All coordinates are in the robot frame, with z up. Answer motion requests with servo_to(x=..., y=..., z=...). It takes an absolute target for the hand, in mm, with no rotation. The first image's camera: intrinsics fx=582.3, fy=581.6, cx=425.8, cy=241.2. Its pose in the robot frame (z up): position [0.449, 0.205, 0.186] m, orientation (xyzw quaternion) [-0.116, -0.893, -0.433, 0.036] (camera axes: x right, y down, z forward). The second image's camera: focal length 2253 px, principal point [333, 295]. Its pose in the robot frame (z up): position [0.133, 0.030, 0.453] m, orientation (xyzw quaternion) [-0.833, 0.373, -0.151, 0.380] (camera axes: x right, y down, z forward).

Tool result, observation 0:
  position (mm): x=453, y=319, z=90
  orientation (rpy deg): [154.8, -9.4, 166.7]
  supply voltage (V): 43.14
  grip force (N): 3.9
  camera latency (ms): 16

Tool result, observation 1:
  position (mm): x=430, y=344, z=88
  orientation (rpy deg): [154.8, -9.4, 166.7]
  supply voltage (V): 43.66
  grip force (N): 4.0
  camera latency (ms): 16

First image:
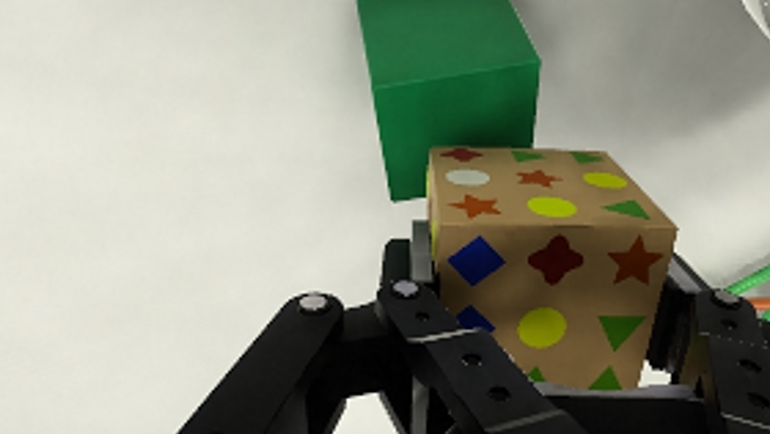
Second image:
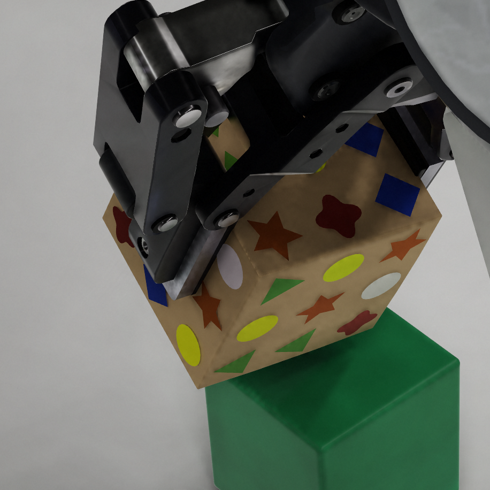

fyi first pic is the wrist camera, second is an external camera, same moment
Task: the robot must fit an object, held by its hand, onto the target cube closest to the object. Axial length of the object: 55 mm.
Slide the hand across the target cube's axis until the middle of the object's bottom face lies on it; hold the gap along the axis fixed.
servo_to(x=439, y=321, z=88)

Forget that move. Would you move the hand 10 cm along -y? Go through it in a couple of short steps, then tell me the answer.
Now at x=430, y=344, z=88
Move by x=0, y=-100, z=0
x: 430 + 0 = 430
y: 344 - 100 = 244
z: 88 + 0 = 88
So: servo_to(x=430, y=244, z=88)

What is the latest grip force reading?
4.0 N

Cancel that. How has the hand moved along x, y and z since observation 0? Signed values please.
x=-23, y=25, z=-2
